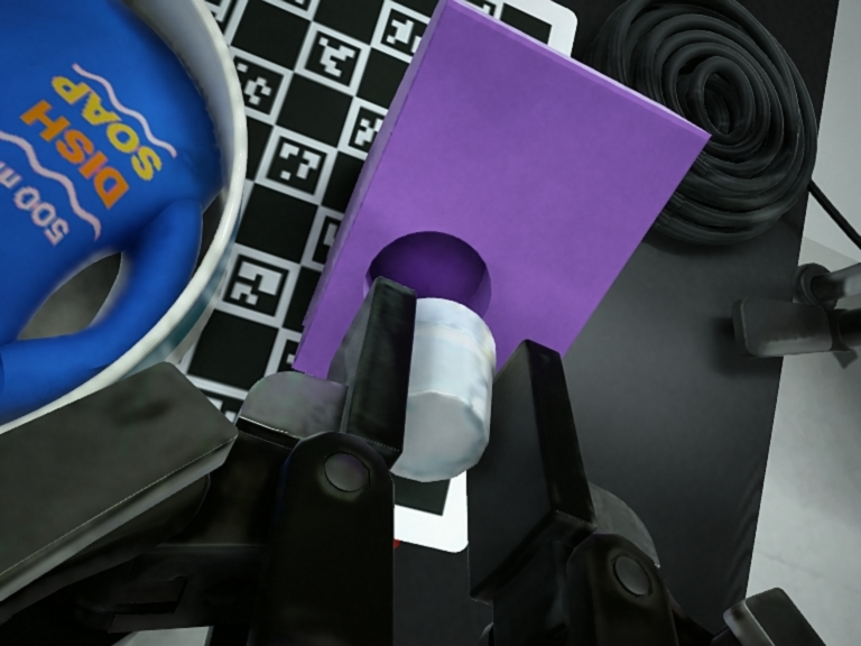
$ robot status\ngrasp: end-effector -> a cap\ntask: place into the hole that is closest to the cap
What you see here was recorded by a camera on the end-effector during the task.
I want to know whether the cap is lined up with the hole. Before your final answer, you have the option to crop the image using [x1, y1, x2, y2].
[320, 140, 620, 440]
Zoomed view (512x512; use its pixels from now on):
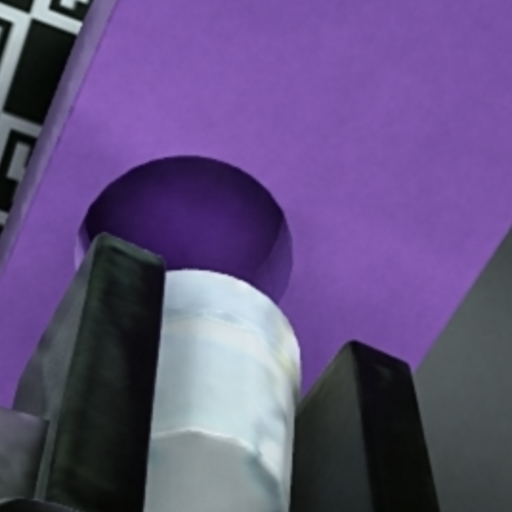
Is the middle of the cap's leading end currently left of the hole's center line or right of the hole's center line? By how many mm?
Right, 0.2 mm
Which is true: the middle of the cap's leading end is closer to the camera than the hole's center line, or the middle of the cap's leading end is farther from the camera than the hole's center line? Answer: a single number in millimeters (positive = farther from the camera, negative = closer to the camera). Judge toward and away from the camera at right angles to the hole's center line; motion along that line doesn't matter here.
3.5
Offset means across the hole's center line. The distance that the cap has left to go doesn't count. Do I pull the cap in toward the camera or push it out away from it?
Pull it in toward the camera, 3.5 mm.
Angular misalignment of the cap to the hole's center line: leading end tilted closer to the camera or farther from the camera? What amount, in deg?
Closer, 1°
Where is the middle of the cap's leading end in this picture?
(187, 366)
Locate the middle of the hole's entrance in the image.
(184, 259)
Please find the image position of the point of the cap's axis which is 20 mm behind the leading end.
(186, 484)
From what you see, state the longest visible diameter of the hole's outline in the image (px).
218 px
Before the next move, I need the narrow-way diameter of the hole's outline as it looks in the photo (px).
197 px
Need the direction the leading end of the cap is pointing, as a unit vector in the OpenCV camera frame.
[0.00, -0.51, 0.86]
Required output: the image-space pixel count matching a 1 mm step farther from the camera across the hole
7.2
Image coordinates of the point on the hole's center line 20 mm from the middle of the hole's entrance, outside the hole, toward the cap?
(185, 344)
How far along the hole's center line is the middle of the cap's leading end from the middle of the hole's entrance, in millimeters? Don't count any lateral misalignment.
19.0 mm
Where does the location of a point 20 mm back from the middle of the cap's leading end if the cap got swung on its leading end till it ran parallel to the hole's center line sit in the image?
(189, 480)
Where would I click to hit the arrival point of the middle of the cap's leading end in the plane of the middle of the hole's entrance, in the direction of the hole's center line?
(186, 284)
